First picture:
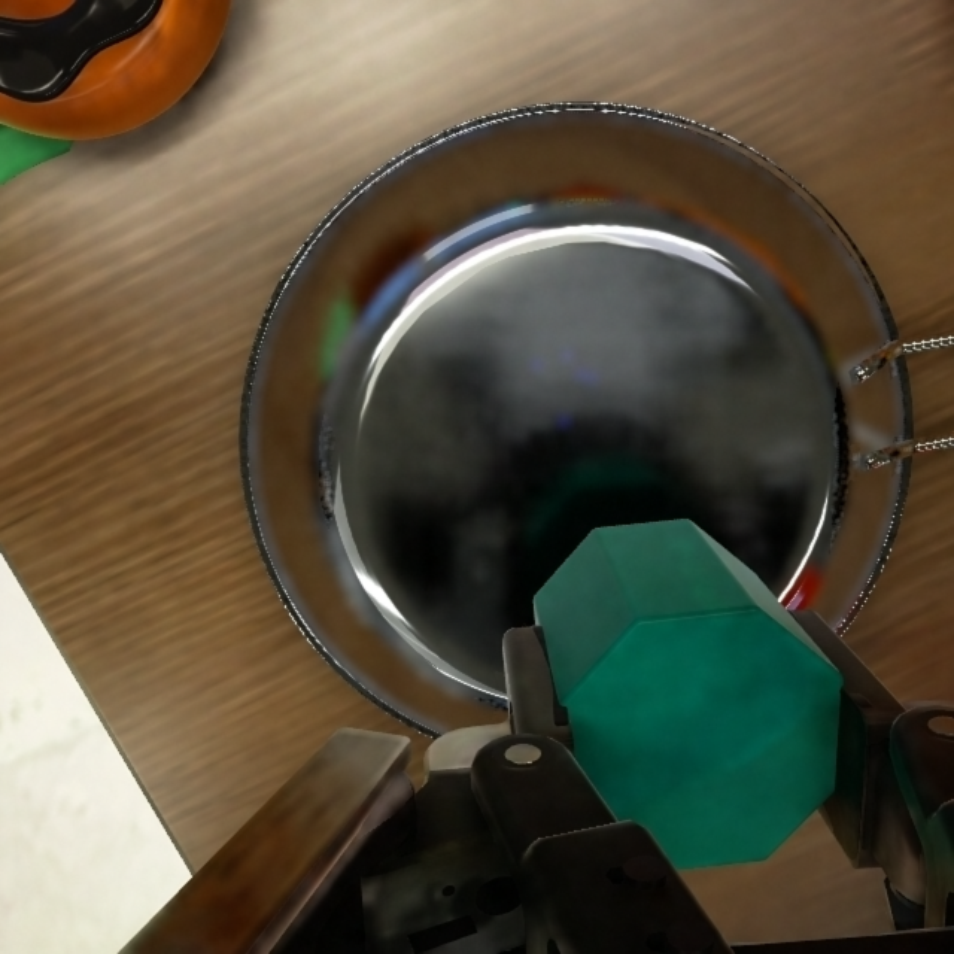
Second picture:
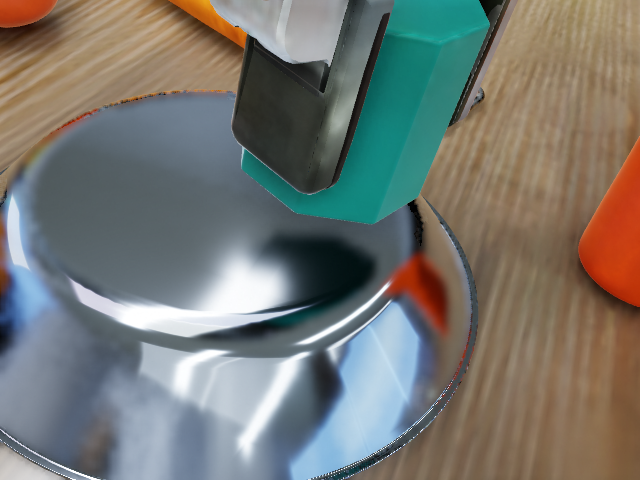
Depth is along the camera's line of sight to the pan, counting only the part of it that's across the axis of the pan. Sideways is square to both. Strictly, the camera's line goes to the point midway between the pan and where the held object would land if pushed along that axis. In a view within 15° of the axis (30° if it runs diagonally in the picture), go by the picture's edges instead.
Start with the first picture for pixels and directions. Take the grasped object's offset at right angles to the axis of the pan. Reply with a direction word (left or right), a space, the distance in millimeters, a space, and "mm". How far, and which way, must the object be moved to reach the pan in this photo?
left 1.0 mm
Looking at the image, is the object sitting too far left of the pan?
No
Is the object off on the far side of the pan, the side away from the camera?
Yes
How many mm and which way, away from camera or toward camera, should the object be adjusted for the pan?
24.4 mm toward the camera.
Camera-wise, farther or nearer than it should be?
Farther
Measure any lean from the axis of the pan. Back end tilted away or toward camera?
away
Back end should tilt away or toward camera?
toward
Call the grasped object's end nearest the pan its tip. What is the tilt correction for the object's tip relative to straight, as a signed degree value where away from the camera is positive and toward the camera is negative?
+5°
